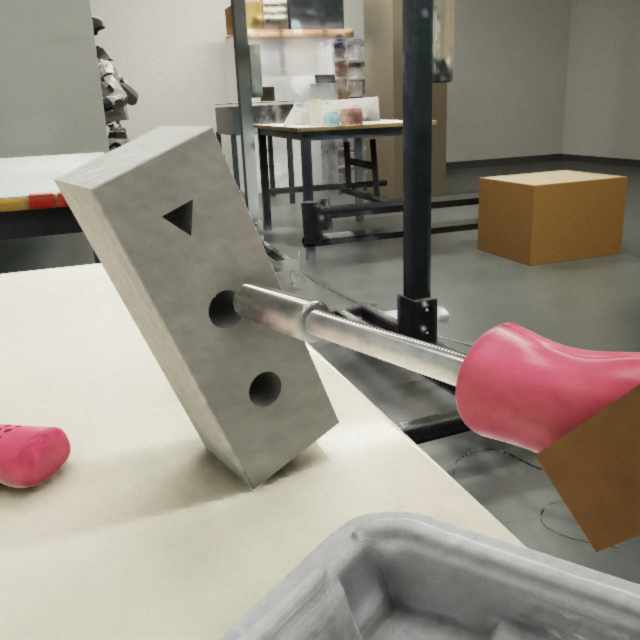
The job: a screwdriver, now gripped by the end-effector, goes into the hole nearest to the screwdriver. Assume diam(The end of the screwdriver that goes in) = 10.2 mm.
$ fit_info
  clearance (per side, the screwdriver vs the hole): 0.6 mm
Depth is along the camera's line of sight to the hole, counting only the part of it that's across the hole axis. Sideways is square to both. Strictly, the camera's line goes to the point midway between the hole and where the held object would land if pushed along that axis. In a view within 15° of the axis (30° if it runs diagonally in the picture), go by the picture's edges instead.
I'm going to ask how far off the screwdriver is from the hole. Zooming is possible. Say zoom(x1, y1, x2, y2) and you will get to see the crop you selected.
zoom(170, 220, 320, 370)
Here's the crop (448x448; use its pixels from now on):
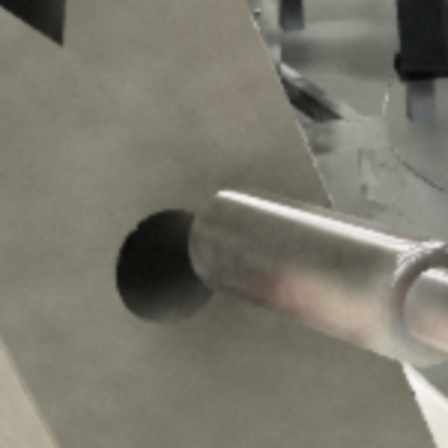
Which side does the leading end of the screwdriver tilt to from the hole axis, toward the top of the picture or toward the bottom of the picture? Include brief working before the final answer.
Leading end at (235, 240)
20 mm back along its center line: (347, 277)
If it were straight, that would be at (349, 289)
The difference has a component of 10.1 px toward the top of the picture
At about 11.88 px/mm, that's 10.1 / 11.88 = 0.9 mm
Its back end leans asin(0.9 / 20) = 3° that way, so its leading end points toward the bottom of the picture
Answer: Down
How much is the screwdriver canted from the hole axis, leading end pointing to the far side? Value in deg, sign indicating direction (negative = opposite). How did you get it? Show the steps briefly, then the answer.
If it were straight, the screwdriver would be seen about 31° from end-on
It's seen about 29° from end-on
Its back end leans 31 - 29 = 2° to the near side, so its leading end points to the far side
Answer: 2
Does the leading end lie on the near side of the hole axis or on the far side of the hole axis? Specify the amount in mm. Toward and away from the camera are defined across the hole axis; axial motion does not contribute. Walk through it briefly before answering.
Leading end at (235, 240), hole at (169, 267)
Gap along the axis ≈ 8.7 mm
Pushed straight in, it lands at (192, 221)
Its miss has a component of 1.1 px to the far side
Scale that way ≈ 9.17 px/mm
Offset = 1.1 / 9.17 = 0.1 mm
Answer: 0.1 mm to the far side
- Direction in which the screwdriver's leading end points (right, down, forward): [-0.55, -0.18, 0.81]
